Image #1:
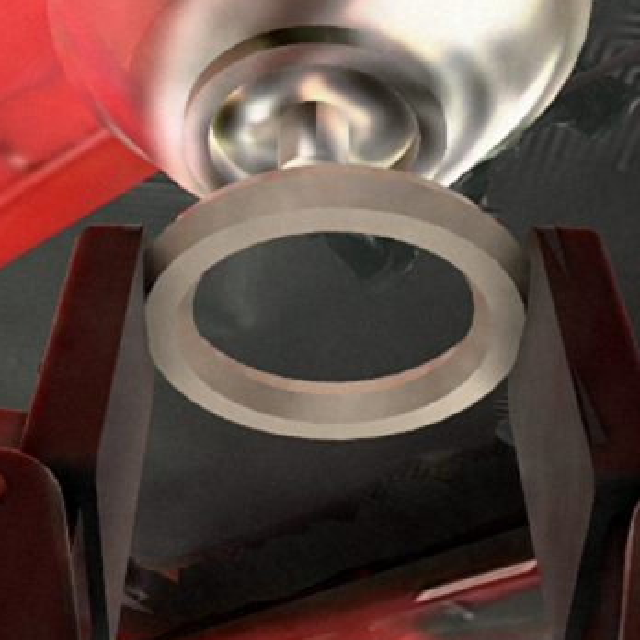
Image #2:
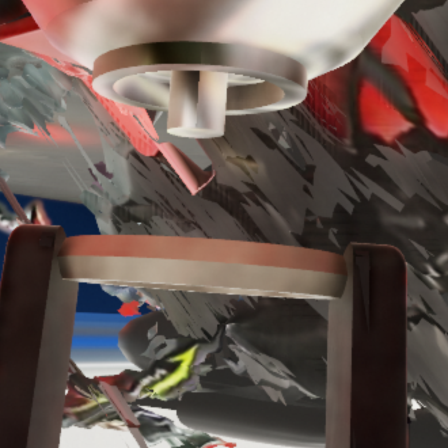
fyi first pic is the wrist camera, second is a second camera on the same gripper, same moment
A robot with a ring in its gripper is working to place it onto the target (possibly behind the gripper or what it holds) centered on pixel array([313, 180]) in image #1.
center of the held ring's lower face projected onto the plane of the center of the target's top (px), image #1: (331, 177)
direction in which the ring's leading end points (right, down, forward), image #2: [0.07, -1.00, 0.06]
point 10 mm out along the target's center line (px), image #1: (312, 248)
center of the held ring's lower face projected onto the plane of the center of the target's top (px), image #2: (209, 132)
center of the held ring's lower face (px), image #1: (331, 293)
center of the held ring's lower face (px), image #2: (202, 249)
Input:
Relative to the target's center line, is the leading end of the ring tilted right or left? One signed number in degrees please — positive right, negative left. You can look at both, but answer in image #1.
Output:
0
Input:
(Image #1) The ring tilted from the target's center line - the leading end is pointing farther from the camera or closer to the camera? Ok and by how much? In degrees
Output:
1° farther
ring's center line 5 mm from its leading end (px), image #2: (199, 285)
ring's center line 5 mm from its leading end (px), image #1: (331, 332)
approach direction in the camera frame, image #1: [0.06, -0.79, 0.61]
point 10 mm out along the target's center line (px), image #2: (190, 203)
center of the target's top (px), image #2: (195, 132)
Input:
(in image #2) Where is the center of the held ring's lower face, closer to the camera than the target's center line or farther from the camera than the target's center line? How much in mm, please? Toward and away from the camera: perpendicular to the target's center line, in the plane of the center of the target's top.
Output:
0.5 mm closer
